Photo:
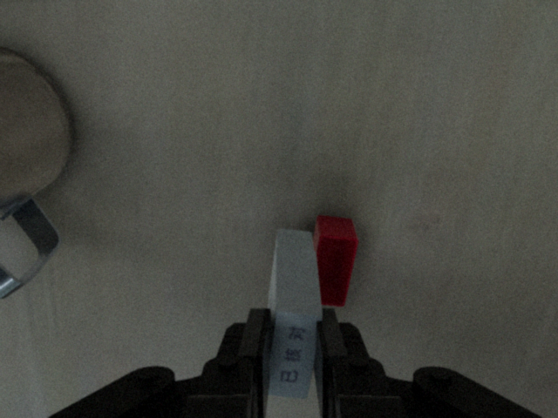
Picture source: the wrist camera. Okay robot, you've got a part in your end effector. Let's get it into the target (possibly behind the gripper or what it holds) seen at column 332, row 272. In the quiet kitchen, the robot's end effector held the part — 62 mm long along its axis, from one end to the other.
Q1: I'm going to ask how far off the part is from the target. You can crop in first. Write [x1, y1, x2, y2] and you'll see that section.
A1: [200, 170, 440, 410]
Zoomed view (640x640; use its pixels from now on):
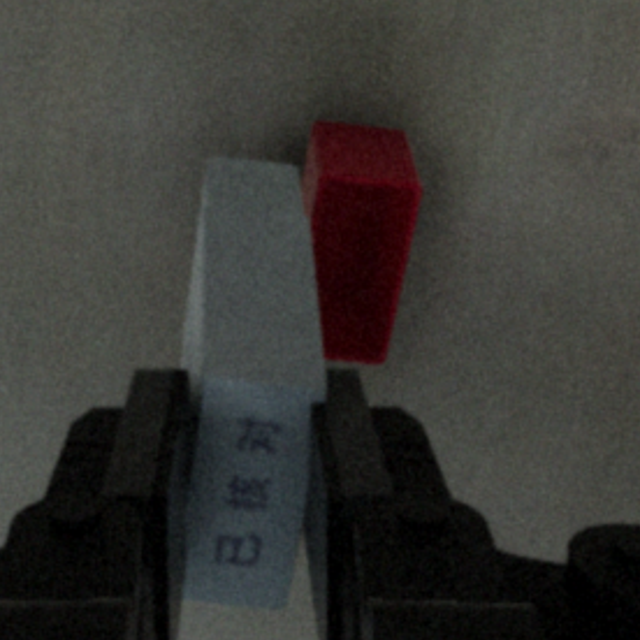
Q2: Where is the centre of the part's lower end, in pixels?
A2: (239, 252)
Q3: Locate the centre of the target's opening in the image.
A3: (353, 273)
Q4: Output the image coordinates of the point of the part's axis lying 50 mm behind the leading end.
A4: (244, 437)
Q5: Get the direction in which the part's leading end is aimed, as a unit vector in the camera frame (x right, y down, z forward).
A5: [0.01, -0.37, 0.93]
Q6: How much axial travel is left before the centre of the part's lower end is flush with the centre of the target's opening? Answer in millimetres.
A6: 3.0 mm
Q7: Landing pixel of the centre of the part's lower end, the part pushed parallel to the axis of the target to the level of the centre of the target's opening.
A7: (239, 243)
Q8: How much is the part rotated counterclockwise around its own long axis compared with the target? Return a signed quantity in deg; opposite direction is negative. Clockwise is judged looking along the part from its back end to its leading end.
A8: 0
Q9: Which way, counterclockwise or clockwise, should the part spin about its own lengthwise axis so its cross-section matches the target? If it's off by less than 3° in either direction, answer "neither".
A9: neither
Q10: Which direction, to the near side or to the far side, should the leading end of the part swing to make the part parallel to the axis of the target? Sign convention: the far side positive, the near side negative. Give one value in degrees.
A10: -2
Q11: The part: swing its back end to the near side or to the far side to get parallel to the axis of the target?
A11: Far side
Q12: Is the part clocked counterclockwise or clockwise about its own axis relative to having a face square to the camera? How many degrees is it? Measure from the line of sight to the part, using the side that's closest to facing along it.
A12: Clockwise, 9°
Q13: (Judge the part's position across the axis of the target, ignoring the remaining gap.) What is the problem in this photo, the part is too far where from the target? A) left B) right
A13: A
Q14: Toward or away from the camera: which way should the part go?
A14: Away from the camera
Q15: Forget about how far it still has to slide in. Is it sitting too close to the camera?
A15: Yes
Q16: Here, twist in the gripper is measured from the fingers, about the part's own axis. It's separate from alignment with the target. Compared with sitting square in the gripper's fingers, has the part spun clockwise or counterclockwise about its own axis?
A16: Clockwise
